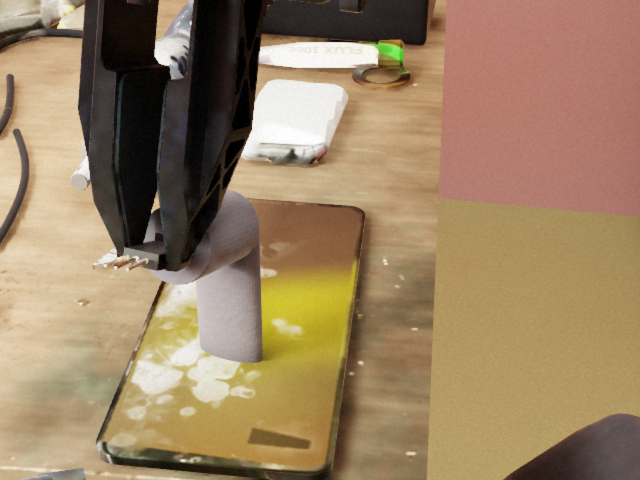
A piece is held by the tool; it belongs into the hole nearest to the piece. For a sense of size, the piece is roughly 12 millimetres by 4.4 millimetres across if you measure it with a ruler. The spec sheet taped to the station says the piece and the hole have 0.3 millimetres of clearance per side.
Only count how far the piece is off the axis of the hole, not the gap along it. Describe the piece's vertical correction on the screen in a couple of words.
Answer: Move it up
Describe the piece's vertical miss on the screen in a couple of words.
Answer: Too far down
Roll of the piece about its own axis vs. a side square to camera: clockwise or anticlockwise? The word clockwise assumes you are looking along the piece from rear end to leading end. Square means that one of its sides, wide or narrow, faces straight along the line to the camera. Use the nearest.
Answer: clockwise
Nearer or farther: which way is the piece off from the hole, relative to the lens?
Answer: Farther
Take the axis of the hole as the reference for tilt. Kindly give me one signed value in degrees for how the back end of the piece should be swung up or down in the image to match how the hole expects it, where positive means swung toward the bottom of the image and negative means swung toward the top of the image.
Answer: +4°
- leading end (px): (172, 251)
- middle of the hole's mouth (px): (174, 245)
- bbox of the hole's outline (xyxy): [153, 232, 195, 258]
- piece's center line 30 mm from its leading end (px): (118, 265)
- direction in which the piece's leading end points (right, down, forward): [0.34, -0.11, 0.93]
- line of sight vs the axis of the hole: 28°
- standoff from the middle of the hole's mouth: 1.2 mm
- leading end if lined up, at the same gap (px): (172, 246)
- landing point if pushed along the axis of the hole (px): (174, 251)
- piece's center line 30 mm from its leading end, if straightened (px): (120, 273)
